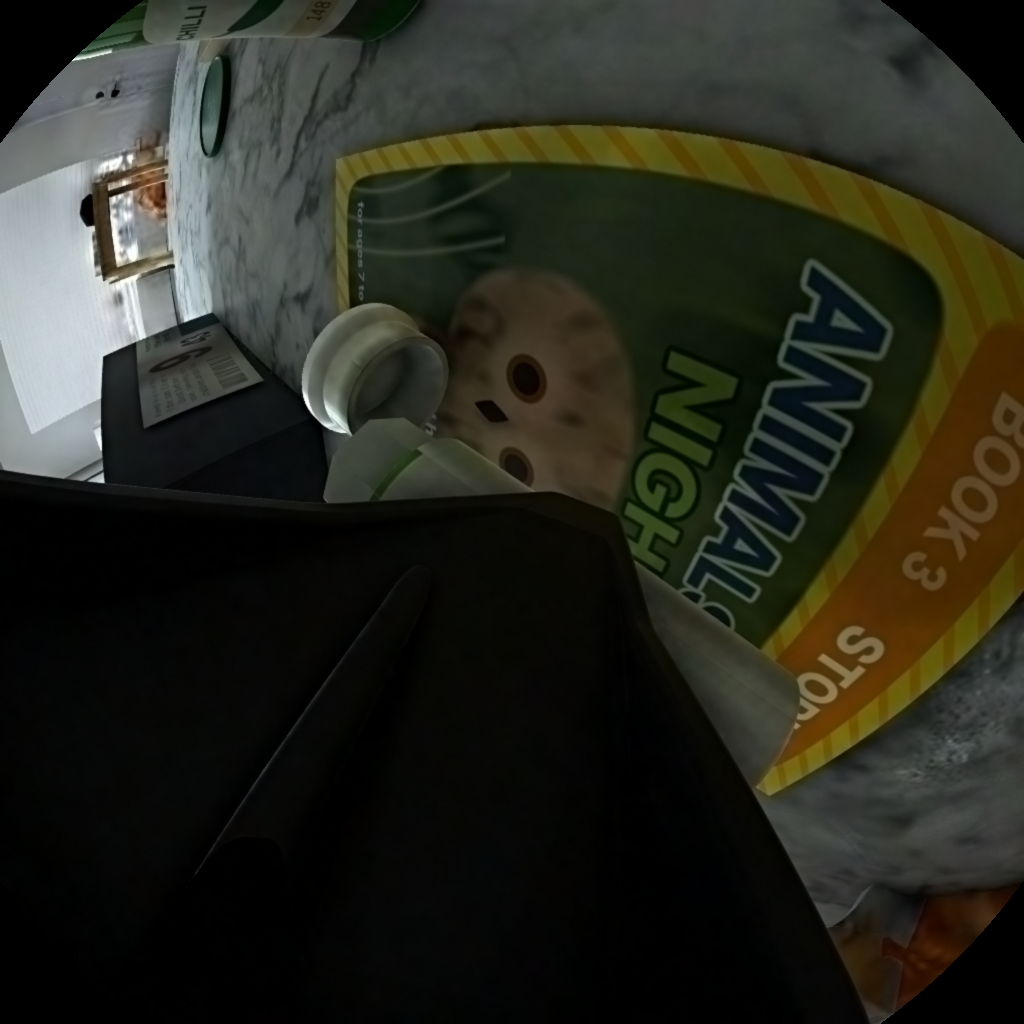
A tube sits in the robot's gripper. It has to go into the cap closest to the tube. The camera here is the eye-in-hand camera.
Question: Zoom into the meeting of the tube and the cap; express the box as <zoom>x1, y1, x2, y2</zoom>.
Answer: <zoom>180, 190, 590, 600</zoom>
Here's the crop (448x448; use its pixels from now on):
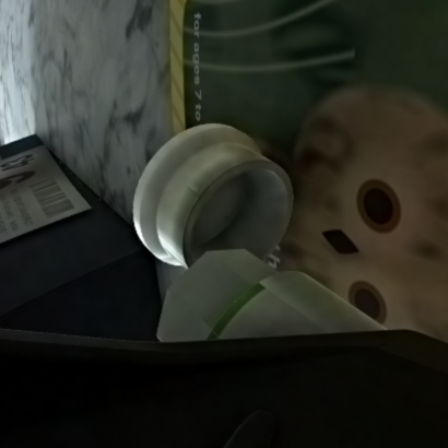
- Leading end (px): (209, 303)
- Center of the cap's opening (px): (241, 224)
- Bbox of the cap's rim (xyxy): [191, 168, 287, 277]
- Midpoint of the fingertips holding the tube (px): (398, 425)
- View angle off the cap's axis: 48°
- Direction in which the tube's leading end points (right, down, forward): [-0.77, -0.55, 0.33]
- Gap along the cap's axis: 11 mm
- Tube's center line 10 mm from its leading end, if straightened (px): (242, 334)
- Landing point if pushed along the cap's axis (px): (177, 274)
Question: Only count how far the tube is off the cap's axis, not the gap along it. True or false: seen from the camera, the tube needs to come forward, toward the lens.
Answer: False
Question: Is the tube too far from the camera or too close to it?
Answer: Too close to the camera, by 6 mm.
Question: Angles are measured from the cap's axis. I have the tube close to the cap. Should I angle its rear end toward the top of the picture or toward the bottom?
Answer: Bottom
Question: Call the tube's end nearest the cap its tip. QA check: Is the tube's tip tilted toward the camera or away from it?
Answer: The tip is tilted 2° toward the camera.
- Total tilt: 3°
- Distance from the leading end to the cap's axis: 17 mm
